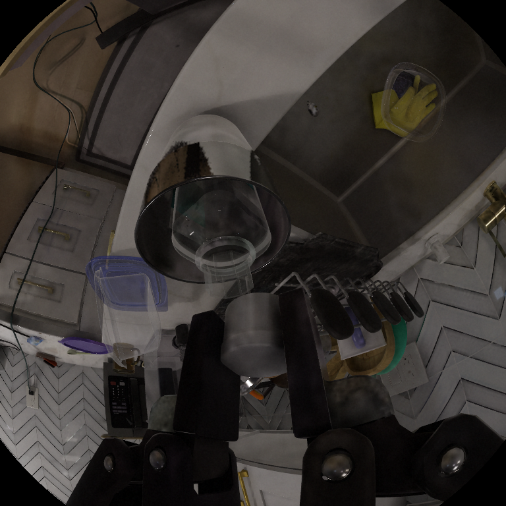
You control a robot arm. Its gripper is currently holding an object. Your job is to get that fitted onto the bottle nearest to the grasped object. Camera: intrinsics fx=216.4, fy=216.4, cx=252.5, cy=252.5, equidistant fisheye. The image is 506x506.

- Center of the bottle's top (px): [230, 288]
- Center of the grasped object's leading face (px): [259, 314]
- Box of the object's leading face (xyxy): [225, 291, 292, 332]
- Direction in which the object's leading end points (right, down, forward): [0.00, -0.59, 0.81]
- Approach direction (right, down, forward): [-0.20, -0.80, 0.57]
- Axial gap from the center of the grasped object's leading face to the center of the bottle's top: 12 mm
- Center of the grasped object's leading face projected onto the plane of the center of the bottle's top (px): [252, 285]
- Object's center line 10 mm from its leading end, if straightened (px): [265, 342]
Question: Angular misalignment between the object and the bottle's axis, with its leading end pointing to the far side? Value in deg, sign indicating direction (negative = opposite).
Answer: 19
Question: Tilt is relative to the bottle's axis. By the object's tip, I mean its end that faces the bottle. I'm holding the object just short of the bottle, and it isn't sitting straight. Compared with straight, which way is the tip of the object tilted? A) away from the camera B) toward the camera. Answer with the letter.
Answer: A
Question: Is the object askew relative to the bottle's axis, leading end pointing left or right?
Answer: Right
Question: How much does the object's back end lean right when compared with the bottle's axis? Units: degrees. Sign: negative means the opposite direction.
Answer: -10
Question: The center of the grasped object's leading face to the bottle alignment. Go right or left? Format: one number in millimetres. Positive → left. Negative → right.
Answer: 8
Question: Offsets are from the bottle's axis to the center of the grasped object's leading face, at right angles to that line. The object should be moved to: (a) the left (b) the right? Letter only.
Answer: a
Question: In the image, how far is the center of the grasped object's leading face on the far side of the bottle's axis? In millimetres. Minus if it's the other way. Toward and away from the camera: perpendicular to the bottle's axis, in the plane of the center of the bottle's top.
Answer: 1
